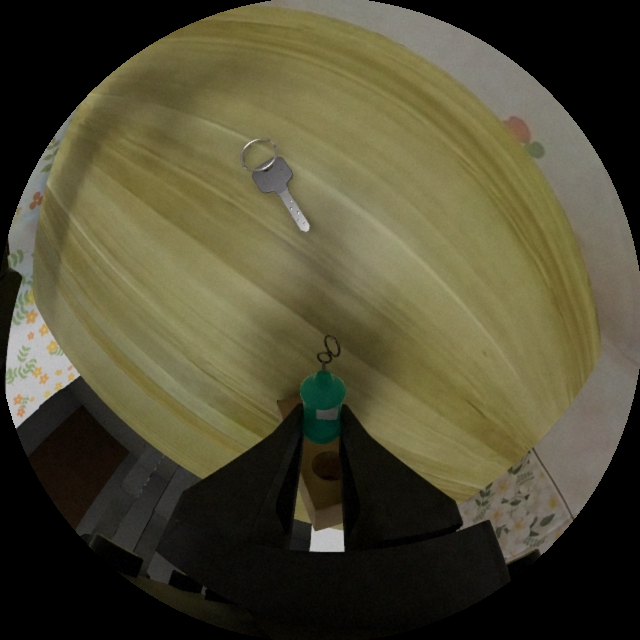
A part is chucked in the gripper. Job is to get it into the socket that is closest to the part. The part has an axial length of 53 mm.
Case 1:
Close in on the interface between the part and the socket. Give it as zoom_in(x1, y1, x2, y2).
zoom_in(150, 300, 390, 540)
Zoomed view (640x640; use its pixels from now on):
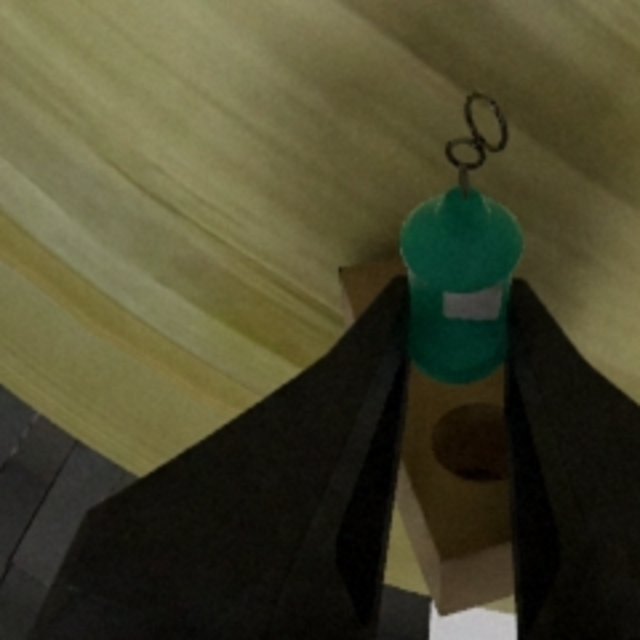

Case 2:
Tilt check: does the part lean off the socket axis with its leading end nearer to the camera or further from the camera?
Further

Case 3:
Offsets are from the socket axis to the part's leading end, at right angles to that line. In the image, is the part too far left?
Yes

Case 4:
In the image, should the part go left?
No

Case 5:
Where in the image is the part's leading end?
(457, 340)

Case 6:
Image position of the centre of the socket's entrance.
(482, 441)

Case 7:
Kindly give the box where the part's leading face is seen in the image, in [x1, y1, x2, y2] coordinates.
[406, 298, 509, 385]

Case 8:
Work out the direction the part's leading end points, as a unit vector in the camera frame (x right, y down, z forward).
[-0.01, 0.83, 0.55]

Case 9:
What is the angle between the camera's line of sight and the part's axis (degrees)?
29°

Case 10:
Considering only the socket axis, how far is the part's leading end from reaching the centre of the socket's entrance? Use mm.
34.8 mm

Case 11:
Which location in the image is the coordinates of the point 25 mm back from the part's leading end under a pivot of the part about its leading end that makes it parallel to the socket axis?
(462, 233)

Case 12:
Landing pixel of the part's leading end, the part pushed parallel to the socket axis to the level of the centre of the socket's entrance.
(452, 442)

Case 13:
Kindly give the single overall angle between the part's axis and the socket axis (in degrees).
15°
